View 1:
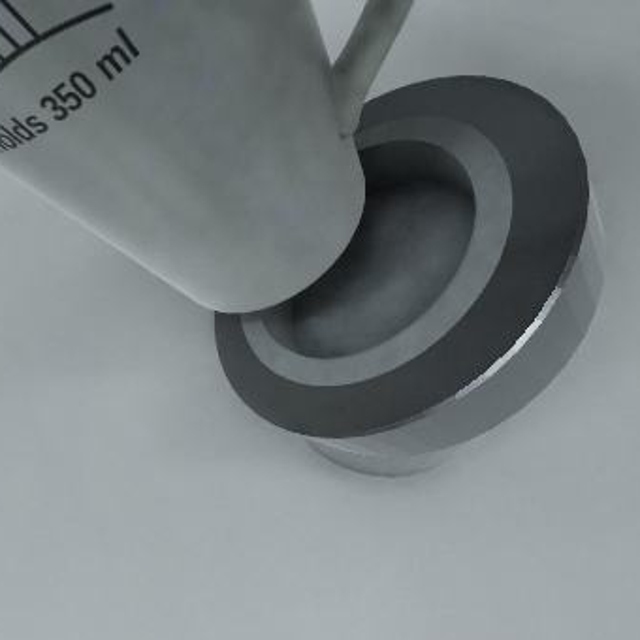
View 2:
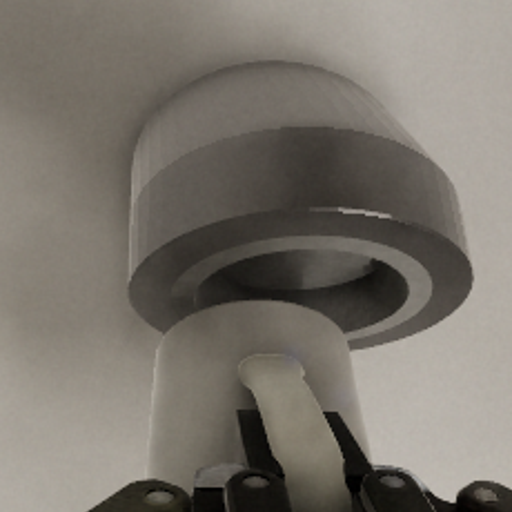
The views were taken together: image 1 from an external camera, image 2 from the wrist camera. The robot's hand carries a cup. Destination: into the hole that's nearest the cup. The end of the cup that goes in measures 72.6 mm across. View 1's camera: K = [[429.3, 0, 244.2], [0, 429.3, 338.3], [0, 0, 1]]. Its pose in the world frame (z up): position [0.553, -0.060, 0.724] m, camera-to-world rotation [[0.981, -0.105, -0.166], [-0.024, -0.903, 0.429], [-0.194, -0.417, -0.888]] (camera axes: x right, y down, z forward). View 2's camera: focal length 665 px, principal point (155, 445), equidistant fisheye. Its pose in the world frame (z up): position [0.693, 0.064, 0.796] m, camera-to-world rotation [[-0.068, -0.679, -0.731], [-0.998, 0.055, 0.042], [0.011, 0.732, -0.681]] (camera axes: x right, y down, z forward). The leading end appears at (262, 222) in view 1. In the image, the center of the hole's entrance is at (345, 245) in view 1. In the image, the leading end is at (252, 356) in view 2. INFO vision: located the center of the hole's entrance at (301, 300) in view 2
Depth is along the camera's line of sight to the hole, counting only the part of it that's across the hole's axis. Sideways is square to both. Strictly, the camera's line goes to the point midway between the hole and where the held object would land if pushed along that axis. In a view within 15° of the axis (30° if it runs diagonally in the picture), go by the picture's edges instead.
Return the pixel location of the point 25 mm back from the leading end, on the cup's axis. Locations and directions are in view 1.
(223, 169)
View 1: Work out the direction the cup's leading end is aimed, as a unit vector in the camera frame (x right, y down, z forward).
[0.50, 0.40, 0.77]
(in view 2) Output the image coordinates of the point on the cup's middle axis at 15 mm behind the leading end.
(254, 392)
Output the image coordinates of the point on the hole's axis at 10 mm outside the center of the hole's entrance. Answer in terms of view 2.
(303, 327)
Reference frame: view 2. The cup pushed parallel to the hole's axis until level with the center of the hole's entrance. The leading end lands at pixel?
(251, 325)
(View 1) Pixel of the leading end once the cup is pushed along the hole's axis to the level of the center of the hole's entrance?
(284, 240)
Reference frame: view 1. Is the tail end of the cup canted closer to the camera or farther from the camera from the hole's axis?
Closer
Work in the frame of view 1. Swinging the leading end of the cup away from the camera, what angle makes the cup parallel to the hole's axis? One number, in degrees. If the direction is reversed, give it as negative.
-7
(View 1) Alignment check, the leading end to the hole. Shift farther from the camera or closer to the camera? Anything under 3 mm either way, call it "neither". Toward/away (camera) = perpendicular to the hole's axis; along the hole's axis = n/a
Closer
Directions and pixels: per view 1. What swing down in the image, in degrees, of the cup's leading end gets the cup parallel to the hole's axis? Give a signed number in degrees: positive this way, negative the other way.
-10
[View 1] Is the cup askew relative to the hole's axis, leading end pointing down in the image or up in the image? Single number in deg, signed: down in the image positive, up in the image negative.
+10
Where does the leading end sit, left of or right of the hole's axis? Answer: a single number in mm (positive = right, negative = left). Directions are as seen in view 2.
-18.4
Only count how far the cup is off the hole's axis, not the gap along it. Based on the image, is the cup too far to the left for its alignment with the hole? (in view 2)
Yes
